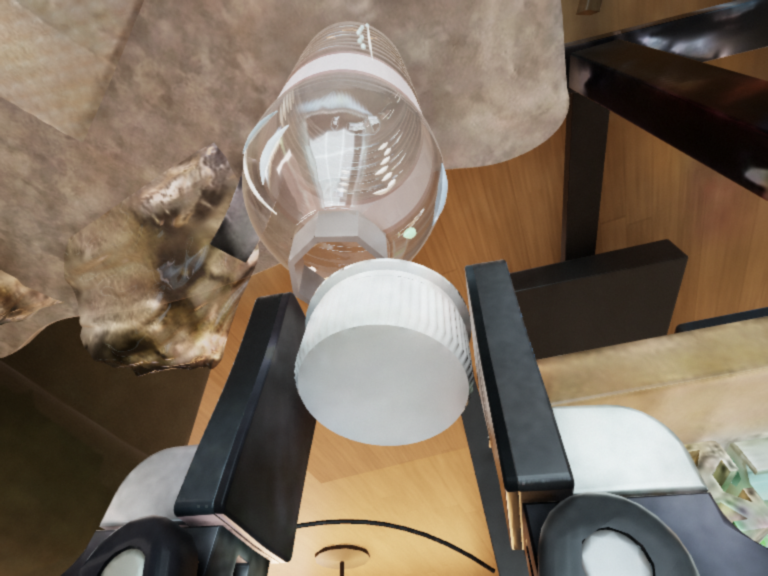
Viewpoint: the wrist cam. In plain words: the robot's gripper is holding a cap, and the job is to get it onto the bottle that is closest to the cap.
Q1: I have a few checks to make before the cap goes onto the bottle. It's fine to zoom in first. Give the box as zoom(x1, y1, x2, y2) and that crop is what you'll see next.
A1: zoom(240, 120, 540, 420)
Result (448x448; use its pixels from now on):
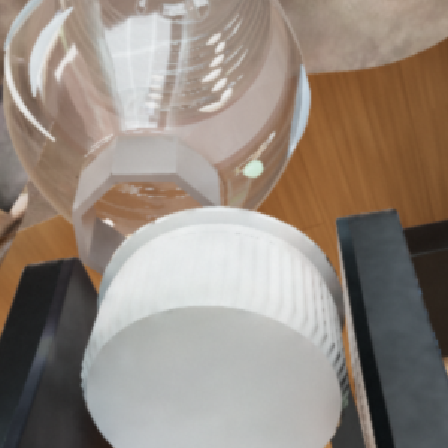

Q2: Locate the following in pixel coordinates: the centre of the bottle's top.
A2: (148, 236)

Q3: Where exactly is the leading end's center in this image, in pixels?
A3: (220, 312)

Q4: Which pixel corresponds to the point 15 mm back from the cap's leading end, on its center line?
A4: (213, 401)

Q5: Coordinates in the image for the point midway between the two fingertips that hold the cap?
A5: (219, 290)

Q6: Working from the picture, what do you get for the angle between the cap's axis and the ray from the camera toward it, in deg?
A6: 39 deg

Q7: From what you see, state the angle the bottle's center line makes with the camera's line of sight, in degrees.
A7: 37 deg

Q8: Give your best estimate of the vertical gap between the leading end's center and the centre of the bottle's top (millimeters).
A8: 22 mm

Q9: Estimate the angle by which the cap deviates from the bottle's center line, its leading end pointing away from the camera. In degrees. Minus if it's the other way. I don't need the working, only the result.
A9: 5

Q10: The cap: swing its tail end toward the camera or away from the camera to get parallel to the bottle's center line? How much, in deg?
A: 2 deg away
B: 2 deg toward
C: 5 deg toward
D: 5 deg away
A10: D

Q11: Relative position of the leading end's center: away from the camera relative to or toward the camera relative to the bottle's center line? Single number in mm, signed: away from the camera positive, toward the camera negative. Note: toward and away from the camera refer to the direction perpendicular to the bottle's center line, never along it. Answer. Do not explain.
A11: -5

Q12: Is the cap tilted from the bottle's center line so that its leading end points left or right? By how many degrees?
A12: right, 6 deg

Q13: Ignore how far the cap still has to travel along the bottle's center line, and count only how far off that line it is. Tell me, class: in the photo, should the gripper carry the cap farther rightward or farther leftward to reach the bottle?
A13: It should carry it farther leftward.

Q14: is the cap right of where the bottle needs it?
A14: yes
